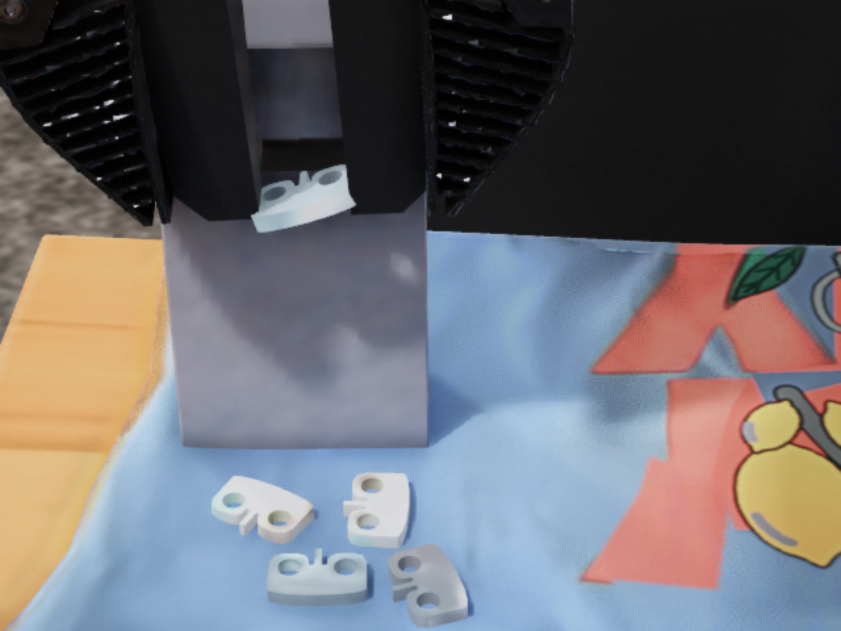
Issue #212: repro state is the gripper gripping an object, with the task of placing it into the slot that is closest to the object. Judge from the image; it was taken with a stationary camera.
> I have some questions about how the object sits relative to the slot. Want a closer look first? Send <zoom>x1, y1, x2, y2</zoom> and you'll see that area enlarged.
<zoom>150, 40, 400, 290</zoom>
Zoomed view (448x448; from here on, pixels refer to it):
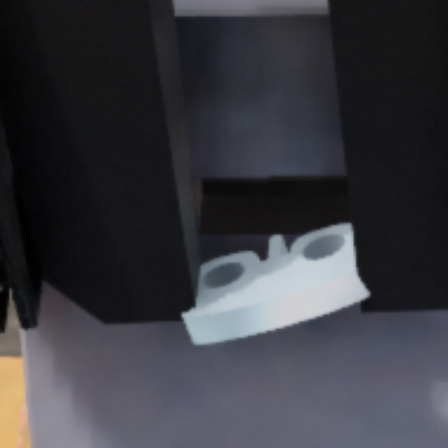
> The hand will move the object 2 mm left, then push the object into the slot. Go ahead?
No. That move goes the wrong way. Tilt the object's tail end 3 degrees farther from the camera, pivoting on its leading end. Twist it 17 degrees clockwise, as seen from its tail end. Move the object 2 mm right. Then push it straight in.
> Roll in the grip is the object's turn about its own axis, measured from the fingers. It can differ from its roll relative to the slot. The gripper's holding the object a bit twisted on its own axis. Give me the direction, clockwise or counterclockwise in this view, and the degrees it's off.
Counterclockwise, 15°
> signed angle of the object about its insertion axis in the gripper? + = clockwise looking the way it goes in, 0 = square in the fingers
-15°
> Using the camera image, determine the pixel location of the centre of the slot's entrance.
(305, 205)
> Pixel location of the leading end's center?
(281, 248)
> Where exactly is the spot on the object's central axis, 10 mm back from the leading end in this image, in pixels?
(276, 301)
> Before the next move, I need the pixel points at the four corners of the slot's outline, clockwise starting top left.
(194, 177), (413, 175), (414, 232), (198, 235)
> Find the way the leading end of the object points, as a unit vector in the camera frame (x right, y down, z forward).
[0.01, -0.55, 0.83]
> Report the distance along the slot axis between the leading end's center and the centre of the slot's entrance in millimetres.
8 mm
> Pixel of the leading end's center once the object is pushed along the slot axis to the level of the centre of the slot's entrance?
(284, 204)
